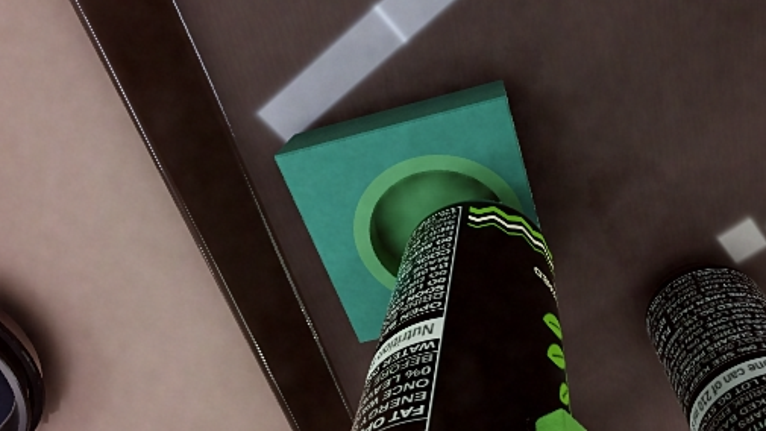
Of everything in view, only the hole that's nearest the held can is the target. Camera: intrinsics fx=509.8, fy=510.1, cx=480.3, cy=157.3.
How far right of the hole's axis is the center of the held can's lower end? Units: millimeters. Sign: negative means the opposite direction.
15
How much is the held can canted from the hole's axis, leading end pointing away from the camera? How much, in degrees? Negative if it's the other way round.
-4
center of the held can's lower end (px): (479, 247)
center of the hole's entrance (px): (440, 234)
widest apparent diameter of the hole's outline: 142 px
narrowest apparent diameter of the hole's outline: 121 px
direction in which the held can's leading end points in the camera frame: [0.05, -0.45, 0.89]
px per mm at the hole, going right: 2.6
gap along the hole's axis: 8 mm
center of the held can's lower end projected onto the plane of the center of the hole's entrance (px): (479, 235)
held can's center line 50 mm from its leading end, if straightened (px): (481, 344)
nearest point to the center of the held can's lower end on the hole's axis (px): (439, 246)
